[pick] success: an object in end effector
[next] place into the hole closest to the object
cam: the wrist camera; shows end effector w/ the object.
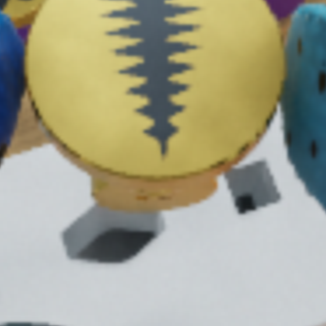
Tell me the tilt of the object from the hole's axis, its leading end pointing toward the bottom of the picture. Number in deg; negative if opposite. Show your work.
Leading end at (153, 196)
50 mm back along its center line: (154, 113)
If it were straight, that would be at (158, 113)
The difference has a component of 0.2 px toward the top of the picture
At about 5.18 px/mm, that's 0.2 / 5.18 = 0.0 mm
Its rear end leans asin(0.0 / 50) = 0° that way
So: 0

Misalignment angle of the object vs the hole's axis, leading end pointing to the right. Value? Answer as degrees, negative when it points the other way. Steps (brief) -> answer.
Leading end at (153, 196)
50 mm back along its center line: (154, 113)
If it were straight, that would be at (158, 113)
The difference has a component of 3.6 px to the left
At about 5.63 px/mm, that's 3.6 / 5.63 = 0.6 mm
Its rear end leans asin(0.6 / 50) = 1° that way, so its leading end points to the right
So: 1

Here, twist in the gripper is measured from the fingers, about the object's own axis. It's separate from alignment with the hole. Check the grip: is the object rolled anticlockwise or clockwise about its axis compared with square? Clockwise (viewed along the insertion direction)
Anticlockwise

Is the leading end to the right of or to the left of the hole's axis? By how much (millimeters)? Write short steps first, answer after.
Leading end at (153, 196), hole at (113, 230)
Gap along the axis ≈ 34.2 mm
Pushed straight in, it lands at (151, 232)
Its miss has a component of 38.1 px to the right
Scale that way ≈ 3.57 px/mm
Offset = 38.1 / 3.57 = 10.7 mm
So: 10.7 mm right
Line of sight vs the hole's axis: 15°
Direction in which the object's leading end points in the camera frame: [0.01, 0.30, 0.95]
